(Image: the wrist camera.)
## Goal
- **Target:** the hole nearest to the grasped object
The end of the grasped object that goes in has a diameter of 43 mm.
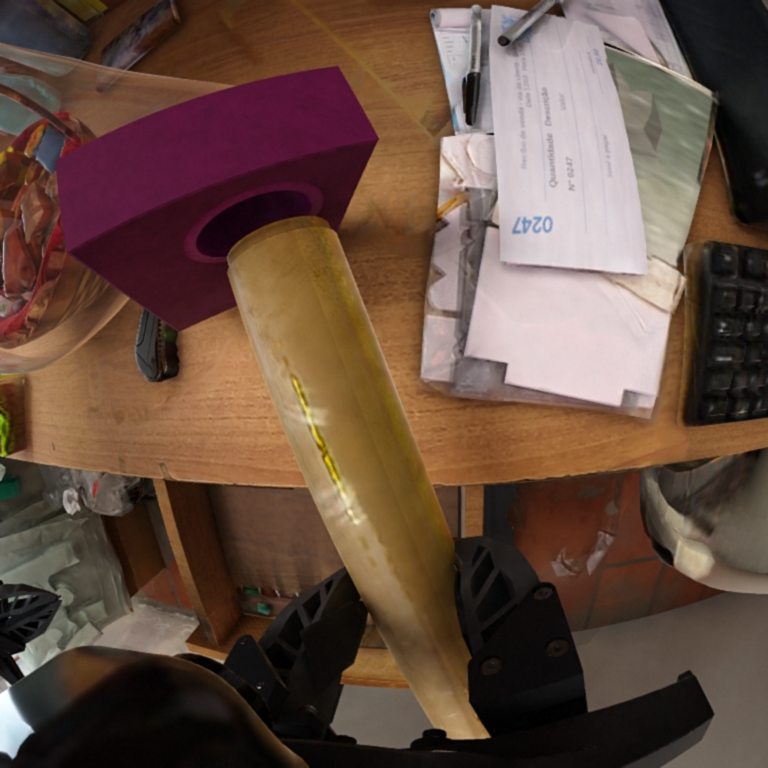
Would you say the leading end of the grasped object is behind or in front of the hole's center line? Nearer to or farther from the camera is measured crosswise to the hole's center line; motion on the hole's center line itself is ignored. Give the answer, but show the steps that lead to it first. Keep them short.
Leading end at (278, 243), hole at (254, 226)
Gap along the axis ≈ 8.3 mm
Pushed straight in, it lands at (271, 225)
Its miss has a component of 5.8 px away from the viewer
Scale that way ≈ 1.05 px/mm
Offset = 5.8 / 1.05 = 5.5 mm
Final answer: Behind
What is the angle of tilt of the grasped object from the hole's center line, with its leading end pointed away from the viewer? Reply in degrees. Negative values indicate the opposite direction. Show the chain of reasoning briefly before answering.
If it were straight, the grasped object would be seen about 69° from end-on
It's seen about 69° from end-on
Its rear end leans 69 - 69 = 0°
Final answer: 0
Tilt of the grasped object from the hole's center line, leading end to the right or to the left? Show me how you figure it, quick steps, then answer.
Leading end at (278, 243)
50 mm back along its center line: (324, 368)
If it were straight, that would be at (329, 366)
The difference has a component of 6.2 px to the left
At about 2.78 px/mm, that's 6.2 / 2.78 = 2.2 mm
Its rear end leans asin(2.2 / 50) = 3° that way, so its leading end points to the right
Final answer: Right
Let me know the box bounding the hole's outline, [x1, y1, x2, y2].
[195, 190, 312, 256]
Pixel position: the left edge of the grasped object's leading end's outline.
(228, 263)
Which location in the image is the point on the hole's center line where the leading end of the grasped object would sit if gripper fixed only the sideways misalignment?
(262, 245)
